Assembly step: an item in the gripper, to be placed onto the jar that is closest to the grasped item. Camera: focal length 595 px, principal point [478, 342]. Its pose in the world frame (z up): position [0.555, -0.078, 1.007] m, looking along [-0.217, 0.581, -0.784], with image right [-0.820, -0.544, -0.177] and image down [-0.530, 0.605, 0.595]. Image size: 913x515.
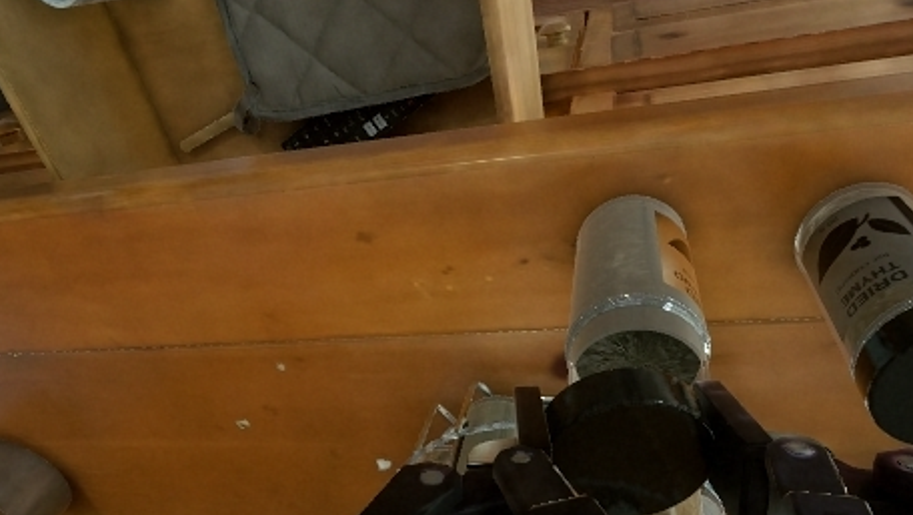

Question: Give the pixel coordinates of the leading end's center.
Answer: [619, 430]
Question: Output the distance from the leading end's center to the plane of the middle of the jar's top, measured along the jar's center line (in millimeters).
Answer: 19 mm
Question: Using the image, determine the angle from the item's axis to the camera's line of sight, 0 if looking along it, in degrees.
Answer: 46°
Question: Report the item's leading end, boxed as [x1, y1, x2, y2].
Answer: [537, 366, 703, 485]
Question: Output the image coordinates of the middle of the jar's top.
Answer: [637, 382]
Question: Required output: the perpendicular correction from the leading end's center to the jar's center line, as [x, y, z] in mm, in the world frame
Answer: [-3.1, -4.2, 0.0]
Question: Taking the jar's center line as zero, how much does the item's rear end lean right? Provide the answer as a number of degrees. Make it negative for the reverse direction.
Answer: 10
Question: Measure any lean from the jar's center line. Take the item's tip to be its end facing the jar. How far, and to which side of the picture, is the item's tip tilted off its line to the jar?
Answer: 10° to the left
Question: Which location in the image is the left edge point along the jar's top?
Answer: [567, 383]
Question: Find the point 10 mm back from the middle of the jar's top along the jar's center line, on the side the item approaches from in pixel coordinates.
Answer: [638, 405]
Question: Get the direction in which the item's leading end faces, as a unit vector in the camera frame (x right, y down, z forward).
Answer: [0.01, -0.59, 0.81]
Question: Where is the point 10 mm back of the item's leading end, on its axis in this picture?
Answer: [626, 458]
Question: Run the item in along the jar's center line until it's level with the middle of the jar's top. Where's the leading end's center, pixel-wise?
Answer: [619, 385]
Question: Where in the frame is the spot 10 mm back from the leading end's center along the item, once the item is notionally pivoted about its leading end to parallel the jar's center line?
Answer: [619, 458]
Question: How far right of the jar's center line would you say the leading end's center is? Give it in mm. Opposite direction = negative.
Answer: -5
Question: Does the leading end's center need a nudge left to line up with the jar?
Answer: No
